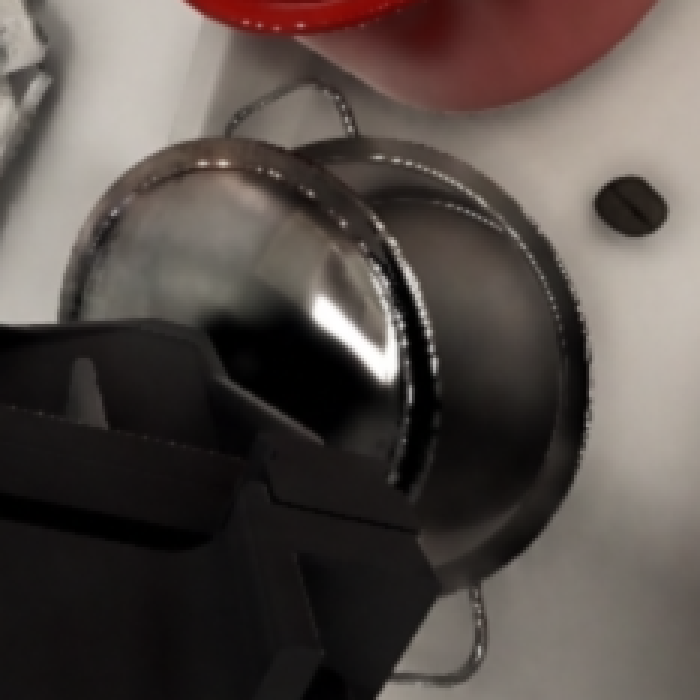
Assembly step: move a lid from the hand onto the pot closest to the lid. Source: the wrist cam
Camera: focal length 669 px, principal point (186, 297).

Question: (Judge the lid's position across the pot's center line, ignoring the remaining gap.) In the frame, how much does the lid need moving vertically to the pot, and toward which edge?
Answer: 3 mm, toward the bottom edge
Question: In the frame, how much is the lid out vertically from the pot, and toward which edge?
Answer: 3 mm, toward the top edge
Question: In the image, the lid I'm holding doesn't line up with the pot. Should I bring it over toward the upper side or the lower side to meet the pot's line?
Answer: lower
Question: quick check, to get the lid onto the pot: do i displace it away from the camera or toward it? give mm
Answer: toward the camera, 19 mm
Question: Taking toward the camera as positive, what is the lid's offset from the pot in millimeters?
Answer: -19 mm
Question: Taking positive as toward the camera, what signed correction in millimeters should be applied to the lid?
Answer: +19 mm
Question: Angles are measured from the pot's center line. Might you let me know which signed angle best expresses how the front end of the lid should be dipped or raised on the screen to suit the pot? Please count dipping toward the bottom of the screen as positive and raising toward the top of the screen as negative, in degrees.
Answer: +7°
